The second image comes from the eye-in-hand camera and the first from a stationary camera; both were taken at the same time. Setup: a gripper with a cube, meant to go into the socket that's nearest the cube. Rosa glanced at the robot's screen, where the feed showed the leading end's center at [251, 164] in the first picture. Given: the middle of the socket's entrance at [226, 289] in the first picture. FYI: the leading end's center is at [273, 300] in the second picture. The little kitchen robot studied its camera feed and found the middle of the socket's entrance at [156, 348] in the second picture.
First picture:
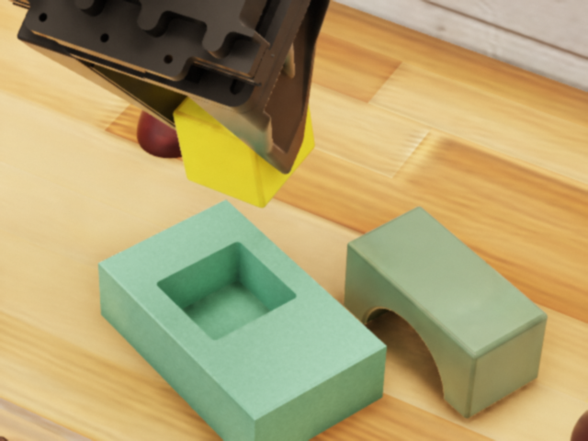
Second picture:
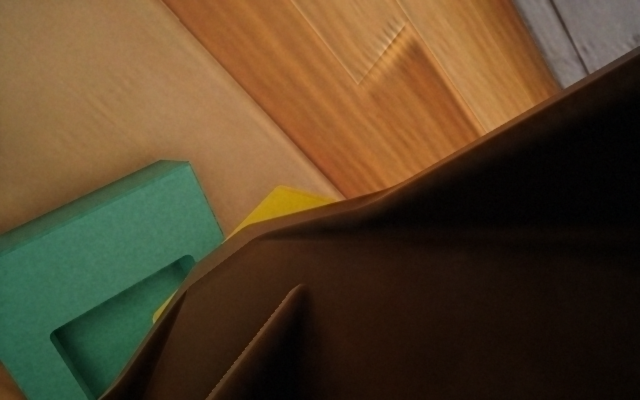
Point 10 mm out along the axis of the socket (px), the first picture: [226, 266]
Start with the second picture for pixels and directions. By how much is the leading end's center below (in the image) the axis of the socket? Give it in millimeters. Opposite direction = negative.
-18
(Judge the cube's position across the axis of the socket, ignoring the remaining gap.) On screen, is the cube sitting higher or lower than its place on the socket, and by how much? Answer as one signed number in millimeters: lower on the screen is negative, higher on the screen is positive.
+18 mm
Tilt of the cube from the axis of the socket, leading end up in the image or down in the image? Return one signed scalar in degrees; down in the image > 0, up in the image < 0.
-1
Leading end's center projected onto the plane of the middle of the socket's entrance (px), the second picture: [204, 263]
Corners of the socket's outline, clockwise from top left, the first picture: [154, 283], [238, 240], [298, 296], [214, 341]
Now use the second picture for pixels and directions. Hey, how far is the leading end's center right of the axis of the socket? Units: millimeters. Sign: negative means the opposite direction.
11
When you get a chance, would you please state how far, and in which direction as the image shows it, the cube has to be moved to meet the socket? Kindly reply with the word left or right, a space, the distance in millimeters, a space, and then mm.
left 11 mm
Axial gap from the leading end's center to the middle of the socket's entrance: 34 mm
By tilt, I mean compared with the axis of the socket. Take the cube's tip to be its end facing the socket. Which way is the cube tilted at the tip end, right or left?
Right
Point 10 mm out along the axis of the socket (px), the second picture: [169, 364]
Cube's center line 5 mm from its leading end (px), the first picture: [249, 152]
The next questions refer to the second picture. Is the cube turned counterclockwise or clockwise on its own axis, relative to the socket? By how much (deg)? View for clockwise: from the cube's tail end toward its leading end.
19° counterclockwise
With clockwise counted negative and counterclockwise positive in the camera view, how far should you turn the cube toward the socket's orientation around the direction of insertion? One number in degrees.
-19°
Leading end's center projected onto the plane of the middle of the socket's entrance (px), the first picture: [250, 245]
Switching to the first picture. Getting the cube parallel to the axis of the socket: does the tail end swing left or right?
Right
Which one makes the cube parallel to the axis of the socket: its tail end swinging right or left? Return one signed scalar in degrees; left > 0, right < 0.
-8
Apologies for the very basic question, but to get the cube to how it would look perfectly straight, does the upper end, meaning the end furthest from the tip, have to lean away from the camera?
Yes
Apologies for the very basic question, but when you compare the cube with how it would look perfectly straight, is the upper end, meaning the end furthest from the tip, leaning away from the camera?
No
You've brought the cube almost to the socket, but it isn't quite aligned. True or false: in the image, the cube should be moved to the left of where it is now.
True
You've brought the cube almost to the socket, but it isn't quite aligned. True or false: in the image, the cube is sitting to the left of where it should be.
False
